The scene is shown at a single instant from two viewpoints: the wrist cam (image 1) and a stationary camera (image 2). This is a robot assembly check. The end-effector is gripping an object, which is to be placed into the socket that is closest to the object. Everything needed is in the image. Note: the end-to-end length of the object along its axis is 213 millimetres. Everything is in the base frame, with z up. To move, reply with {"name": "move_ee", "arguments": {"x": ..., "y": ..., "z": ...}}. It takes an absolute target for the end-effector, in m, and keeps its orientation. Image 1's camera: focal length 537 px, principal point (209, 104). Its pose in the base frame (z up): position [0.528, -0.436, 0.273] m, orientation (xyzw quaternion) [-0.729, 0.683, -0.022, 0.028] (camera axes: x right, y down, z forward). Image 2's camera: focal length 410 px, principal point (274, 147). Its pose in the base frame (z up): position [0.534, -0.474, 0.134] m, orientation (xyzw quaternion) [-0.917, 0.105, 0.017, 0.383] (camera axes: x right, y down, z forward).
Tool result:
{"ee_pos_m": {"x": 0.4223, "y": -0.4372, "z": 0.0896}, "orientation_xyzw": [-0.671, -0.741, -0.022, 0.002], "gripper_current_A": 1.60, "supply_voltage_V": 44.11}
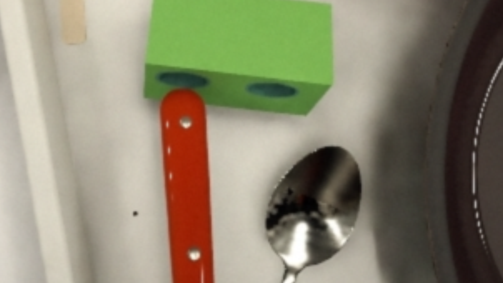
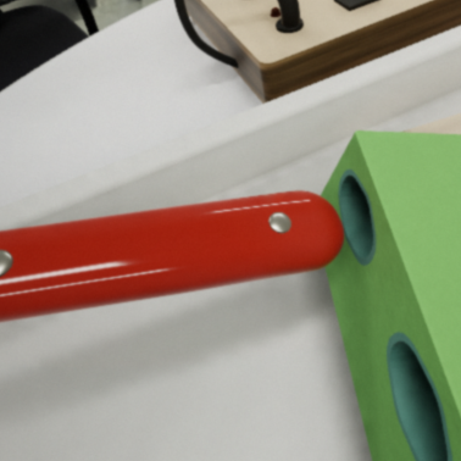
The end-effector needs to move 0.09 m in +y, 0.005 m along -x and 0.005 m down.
{"name": "move_ee", "arguments": {"x": 0.4173, "y": -0.3472, "z": 0.0846}}
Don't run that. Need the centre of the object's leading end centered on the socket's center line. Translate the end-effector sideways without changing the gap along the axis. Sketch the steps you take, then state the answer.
Now at {"x": 0.4223, "y": -0.4372, "z": 0.0896}
Move by {"x": 0.0012, "y": -0.0005, "z": 0.0037}
x: 0.4223 + 0.0012 = 0.4235
y: -0.4372 - 0.0005 = -0.4377
z: 0.0896 + 0.0037 = 0.0933
=> {"name": "move_ee", "arguments": {"x": 0.4235, "y": -0.4377, "z": 0.0933}}
